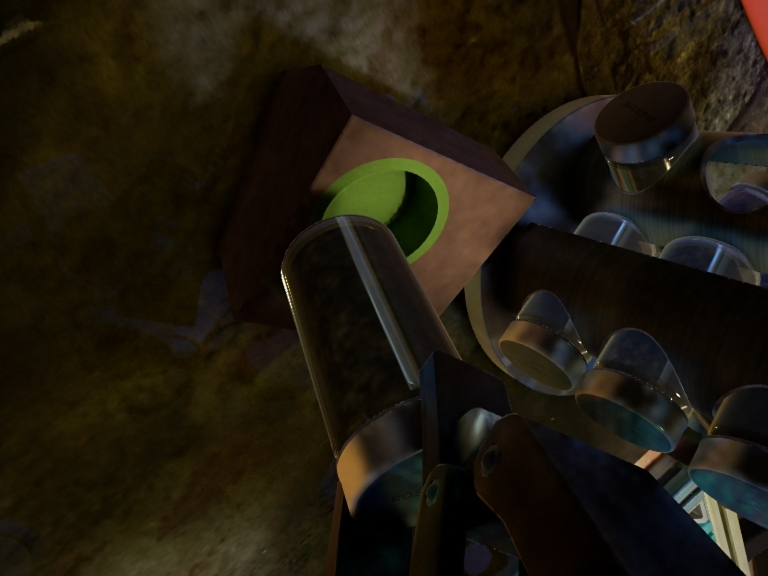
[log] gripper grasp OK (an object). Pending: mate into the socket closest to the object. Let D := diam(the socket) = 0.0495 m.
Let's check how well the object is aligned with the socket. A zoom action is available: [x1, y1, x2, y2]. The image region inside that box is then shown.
[70, 60, 460, 450]
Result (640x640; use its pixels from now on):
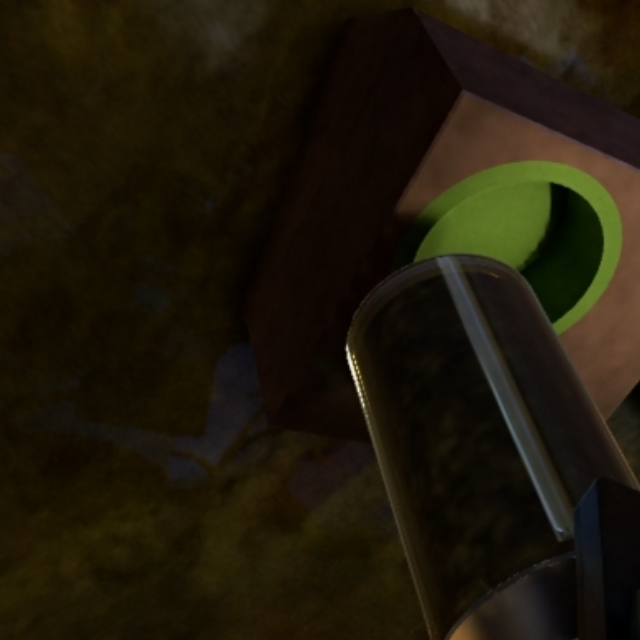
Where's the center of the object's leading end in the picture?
[441, 327]
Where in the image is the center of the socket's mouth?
[509, 268]
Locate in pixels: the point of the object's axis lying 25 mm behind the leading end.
[474, 404]
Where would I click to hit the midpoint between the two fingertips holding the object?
[572, 605]
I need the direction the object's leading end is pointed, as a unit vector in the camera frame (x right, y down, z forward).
[-0.32, -0.67, 0.67]
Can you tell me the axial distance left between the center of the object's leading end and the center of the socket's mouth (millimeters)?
18
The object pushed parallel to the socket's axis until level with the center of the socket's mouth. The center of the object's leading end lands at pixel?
[420, 279]
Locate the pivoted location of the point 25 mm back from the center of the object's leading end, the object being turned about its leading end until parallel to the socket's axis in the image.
[475, 405]
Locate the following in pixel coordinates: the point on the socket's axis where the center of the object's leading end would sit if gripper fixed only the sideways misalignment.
[534, 314]
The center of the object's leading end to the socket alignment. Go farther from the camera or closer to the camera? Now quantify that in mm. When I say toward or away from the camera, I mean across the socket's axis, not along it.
9 mm farther
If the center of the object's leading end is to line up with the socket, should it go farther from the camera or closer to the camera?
farther
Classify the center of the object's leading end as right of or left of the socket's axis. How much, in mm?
20 mm left
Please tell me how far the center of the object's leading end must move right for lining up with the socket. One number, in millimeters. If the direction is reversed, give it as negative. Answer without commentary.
+20
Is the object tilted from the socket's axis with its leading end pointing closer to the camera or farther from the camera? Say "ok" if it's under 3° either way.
ok
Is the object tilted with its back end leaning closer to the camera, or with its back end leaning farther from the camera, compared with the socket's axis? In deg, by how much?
0.9° closer
